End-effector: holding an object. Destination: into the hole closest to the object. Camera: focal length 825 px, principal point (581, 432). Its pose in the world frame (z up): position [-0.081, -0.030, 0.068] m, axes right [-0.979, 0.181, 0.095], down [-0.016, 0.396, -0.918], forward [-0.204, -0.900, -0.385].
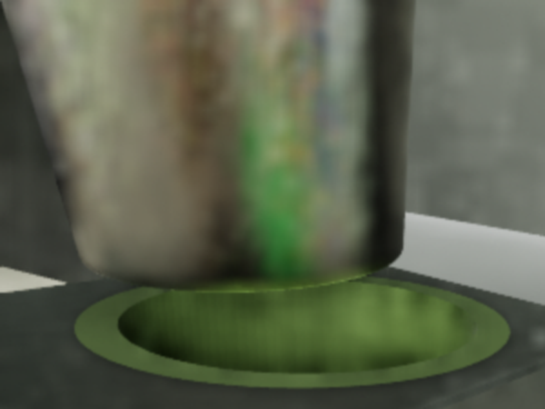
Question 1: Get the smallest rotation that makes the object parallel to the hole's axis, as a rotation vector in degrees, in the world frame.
[2, -3, 0]
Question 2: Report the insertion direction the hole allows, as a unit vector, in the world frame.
[0.00, 0.00, -1.00]
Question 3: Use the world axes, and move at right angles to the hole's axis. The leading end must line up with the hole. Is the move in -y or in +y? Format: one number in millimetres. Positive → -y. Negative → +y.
-7.5
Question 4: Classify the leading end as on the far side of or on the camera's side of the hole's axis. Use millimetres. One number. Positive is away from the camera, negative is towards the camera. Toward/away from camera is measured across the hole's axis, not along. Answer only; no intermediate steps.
8.7
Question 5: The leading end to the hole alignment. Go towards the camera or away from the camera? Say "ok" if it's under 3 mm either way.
Towards
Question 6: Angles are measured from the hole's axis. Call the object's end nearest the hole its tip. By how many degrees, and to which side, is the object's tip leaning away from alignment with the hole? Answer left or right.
3 degrees, right
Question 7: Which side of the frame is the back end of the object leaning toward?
Left
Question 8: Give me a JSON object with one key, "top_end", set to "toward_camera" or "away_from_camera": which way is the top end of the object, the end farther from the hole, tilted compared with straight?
{"top_end": "toward_camera"}
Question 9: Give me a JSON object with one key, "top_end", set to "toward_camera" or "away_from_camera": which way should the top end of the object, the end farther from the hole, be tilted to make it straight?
{"top_end": "away_from_camera"}
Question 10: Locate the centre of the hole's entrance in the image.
(308, 317)
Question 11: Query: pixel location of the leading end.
(251, 253)
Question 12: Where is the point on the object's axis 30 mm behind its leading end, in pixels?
(226, 31)
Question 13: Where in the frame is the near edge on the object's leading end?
(249, 294)
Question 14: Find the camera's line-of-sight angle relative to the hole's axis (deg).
74 degrees
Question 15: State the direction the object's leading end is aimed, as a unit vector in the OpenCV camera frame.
[-0.05, 0.90, 0.42]
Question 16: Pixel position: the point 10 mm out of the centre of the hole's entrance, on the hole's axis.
(306, 249)
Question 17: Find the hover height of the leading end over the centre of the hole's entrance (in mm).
7.4 mm
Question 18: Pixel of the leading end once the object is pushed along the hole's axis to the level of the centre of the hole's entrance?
(254, 302)
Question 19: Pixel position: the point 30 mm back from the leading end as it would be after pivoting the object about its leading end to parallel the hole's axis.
(238, 32)
